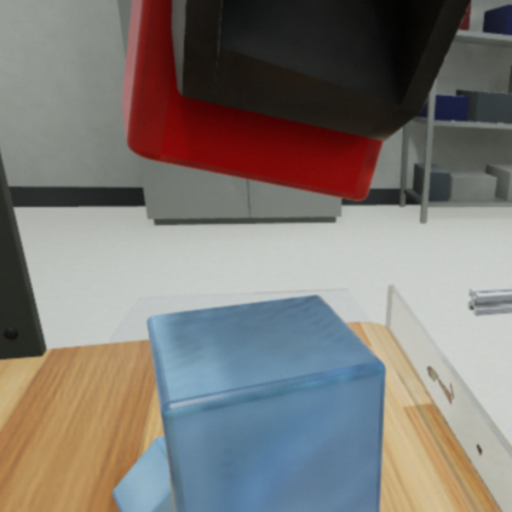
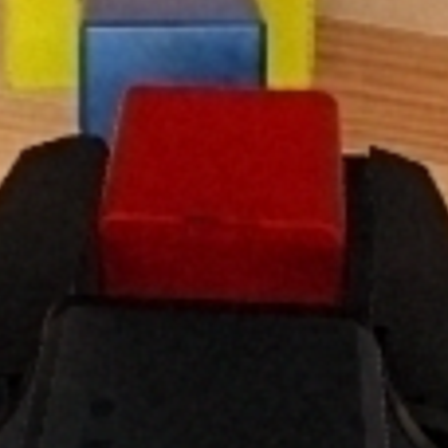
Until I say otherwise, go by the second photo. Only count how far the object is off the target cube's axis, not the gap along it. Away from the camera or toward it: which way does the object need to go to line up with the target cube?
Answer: toward
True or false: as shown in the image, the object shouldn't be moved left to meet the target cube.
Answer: False
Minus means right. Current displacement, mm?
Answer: -6.5 mm
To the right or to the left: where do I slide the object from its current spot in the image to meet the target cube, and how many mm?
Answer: To the left, 6.5 mm
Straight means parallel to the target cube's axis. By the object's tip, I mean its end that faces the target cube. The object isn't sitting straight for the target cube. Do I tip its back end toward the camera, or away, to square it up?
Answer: Toward
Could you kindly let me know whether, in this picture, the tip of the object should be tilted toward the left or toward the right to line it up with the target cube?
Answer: The tip should be tilted toward the left.
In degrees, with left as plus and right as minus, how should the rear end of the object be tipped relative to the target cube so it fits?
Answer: -8°
